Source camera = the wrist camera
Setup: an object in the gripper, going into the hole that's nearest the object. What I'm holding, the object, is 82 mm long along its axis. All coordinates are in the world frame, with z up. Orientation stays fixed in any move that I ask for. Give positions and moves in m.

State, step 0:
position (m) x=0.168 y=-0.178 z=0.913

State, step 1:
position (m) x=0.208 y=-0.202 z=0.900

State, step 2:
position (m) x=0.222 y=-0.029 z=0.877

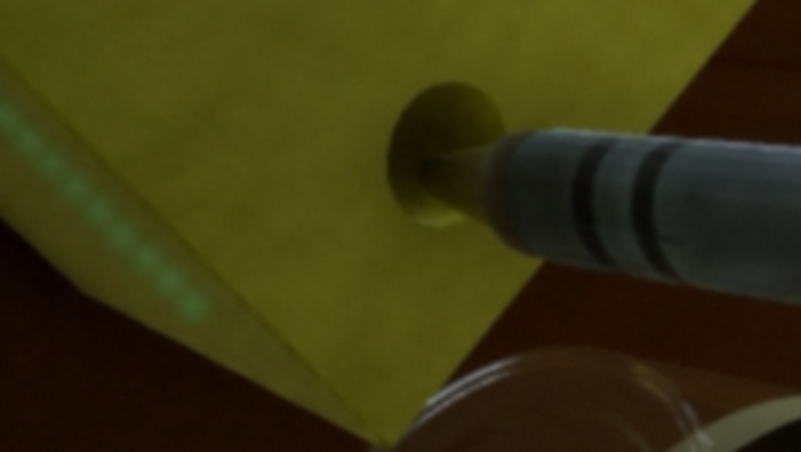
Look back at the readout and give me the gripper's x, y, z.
x=0.222 y=-0.029 z=0.877
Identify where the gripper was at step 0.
x=0.168 y=-0.178 z=0.913
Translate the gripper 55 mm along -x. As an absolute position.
x=0.167 y=-0.029 z=0.877
